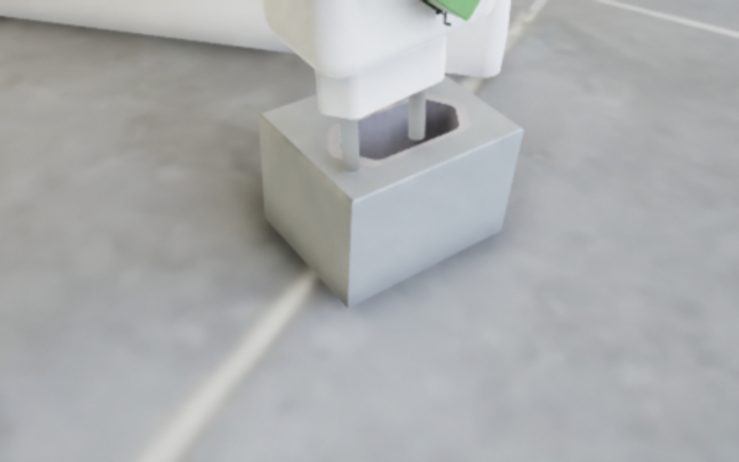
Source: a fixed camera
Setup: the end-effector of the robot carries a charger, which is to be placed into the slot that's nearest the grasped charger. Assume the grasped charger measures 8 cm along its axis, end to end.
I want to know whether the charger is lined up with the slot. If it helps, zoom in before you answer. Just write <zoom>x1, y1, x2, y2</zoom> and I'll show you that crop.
<zoom>120, 0, 480, 360</zoom>
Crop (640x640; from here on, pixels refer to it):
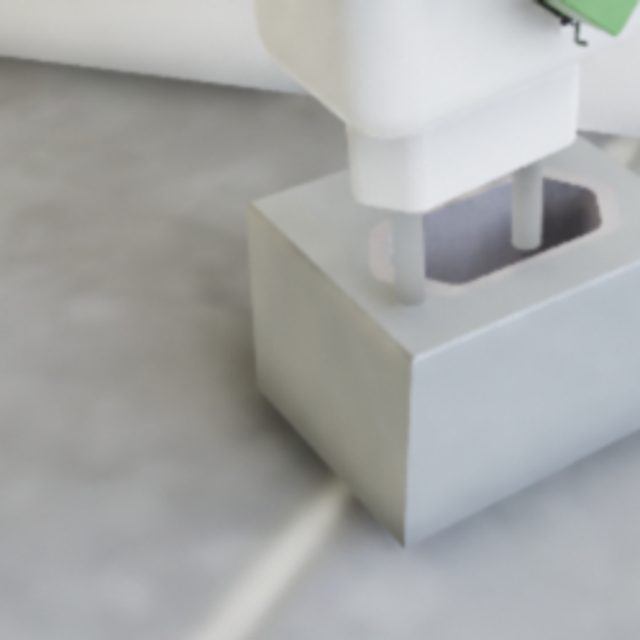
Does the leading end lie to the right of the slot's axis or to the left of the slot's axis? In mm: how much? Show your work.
Leading end at [469, 268], slot at [497, 227]
Gap along the axis ≈ 1.8 mm
Pushed straight in, it lands at [469, 279]
Its miss has a component of 23.9 px to the left
Scale that way ≈ 7.54 px/mm
Offset = 23.9 / 7.54 = 3.2 mm
Answer: 3.2 mm left
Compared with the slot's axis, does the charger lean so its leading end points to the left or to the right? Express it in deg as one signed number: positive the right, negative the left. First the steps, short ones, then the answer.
Leading end at [469, 268]
30 mm back along its center line: [465, 60]
If it were straight, that would be at [486, 53]
The difference has a component of 20.1 px to the left
At about 8.88 px/mm, that's 20.1 / 8.88 = 2.3 mm
Its upper end leans asin(2.3 / 30) = 4° that way, so its leading end points to the right
Answer: 4
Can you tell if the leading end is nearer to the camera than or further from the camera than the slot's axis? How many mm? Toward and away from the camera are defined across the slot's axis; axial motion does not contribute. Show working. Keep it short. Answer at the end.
Leading end at [469, 268], slot at [497, 227]
Gap along the axis ≈ 1.8 mm
Pushed straight in, it lands at [469, 279]
Its miss has a component of 54.2 px nearer to the camera
Scale that way ≈ 4.44 px/mm
Offset = 54.2 / 4.44 = 12.2 mm
Answer: 12.2 mm nearer
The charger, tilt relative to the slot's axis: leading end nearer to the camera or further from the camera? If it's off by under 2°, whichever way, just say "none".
further
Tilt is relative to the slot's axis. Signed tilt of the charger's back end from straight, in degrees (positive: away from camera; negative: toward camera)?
-3°
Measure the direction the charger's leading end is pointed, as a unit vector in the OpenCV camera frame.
[0.03, 0.70, 0.71]
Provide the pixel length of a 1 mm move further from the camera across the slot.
4.2
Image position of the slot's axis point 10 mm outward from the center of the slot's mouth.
[503, 163]
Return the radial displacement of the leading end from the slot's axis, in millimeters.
12.6
